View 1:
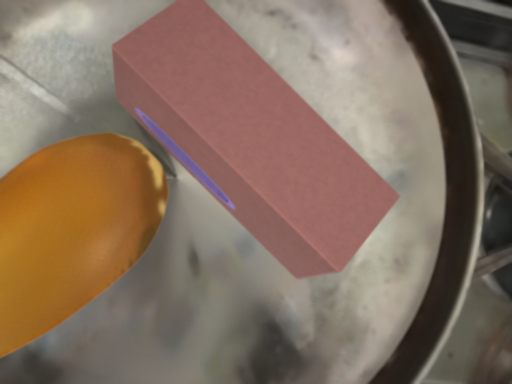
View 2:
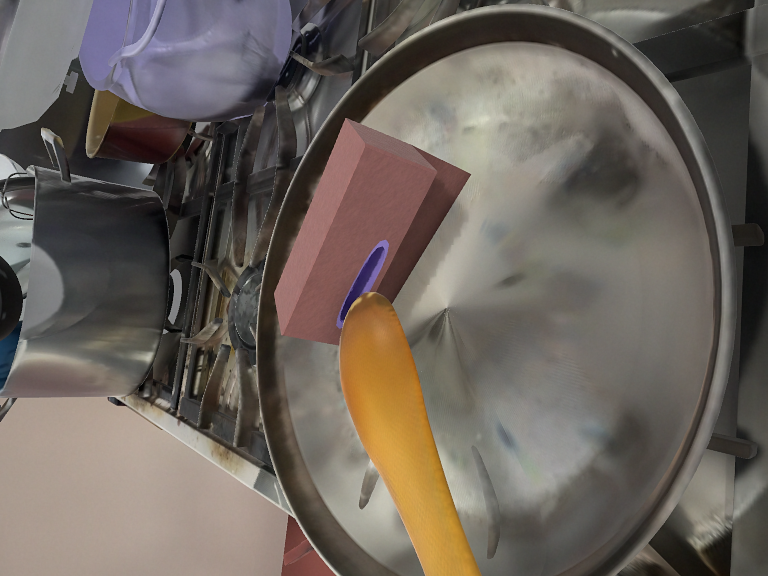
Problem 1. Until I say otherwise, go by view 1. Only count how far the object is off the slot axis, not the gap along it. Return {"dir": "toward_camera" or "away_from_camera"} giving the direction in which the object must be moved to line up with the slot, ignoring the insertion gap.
{"dir": "away_from_camera"}
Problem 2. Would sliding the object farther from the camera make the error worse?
No
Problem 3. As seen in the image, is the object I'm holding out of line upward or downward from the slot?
upward
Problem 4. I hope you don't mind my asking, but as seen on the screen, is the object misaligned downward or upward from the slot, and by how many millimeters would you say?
Upward, 9.1 mm
